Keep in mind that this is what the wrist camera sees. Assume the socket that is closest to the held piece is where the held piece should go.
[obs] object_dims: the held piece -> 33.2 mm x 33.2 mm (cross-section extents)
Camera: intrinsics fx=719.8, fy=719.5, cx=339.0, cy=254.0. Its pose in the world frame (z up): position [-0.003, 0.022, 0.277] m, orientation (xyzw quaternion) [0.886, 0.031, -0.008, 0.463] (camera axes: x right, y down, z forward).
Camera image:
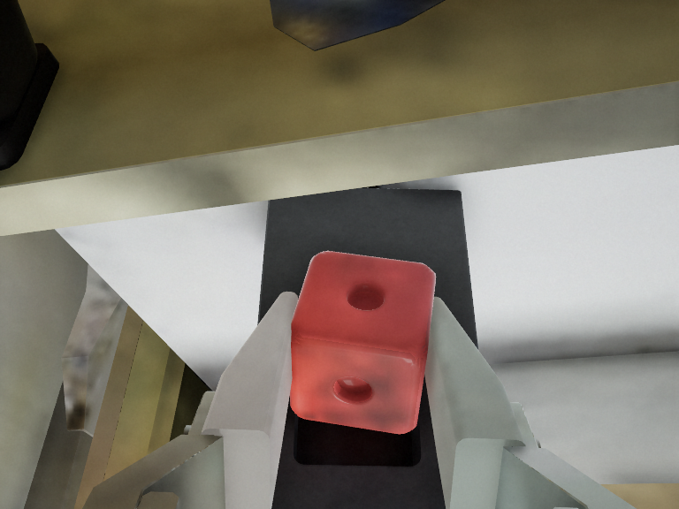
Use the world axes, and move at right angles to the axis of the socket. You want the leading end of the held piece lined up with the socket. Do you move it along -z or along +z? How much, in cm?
+z, 0.5 cm

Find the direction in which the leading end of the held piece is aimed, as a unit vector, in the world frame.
[0.04, -0.97, 0.25]

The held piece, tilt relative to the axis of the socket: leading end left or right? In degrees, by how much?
right, 1 degree

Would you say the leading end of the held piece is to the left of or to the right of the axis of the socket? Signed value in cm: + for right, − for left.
0.0

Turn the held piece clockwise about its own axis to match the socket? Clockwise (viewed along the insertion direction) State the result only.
no

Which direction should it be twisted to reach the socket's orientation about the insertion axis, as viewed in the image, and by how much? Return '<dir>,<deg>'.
counterclockwise,10

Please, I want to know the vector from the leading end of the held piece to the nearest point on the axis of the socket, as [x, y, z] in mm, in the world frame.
[-0.6, 0.0, 4.5]

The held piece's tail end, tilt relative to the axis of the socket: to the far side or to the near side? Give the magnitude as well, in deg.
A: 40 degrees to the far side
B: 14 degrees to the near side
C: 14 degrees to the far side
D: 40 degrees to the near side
C

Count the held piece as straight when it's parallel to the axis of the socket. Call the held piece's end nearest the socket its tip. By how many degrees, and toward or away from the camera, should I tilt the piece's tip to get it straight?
14 degrees, away from the camera.

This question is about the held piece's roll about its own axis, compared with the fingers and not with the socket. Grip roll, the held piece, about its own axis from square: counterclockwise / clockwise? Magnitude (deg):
clockwise, 8 degrees

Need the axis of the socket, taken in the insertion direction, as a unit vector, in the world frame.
[0.03, -1.00, 0.00]

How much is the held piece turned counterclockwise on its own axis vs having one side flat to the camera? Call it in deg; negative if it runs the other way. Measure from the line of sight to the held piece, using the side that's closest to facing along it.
-6

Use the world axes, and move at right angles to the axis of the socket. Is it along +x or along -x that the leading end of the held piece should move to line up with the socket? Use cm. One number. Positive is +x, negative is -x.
-0.1

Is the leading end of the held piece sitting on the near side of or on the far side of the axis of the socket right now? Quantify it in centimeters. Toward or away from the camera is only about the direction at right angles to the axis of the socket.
far side, 0.5 cm

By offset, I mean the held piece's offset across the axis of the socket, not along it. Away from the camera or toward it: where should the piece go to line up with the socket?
Toward it
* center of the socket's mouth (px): [357, 404]
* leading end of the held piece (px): [360, 381]
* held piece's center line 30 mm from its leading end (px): [365, 304]
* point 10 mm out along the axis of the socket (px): [358, 390]
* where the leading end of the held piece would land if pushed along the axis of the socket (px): [359, 390]
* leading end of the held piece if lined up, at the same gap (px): [357, 396]
